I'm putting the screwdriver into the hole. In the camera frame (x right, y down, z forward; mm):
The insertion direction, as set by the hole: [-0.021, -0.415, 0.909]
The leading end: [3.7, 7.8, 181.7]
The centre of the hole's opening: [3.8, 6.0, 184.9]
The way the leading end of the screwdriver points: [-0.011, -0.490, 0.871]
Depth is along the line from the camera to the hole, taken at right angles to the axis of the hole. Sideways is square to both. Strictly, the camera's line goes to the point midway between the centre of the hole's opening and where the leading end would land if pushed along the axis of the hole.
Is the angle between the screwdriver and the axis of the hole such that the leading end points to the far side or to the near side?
Near side

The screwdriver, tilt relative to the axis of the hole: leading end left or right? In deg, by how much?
Right, 1°

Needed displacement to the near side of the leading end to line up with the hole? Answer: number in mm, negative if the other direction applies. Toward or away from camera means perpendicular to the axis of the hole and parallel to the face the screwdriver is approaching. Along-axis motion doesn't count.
0.4
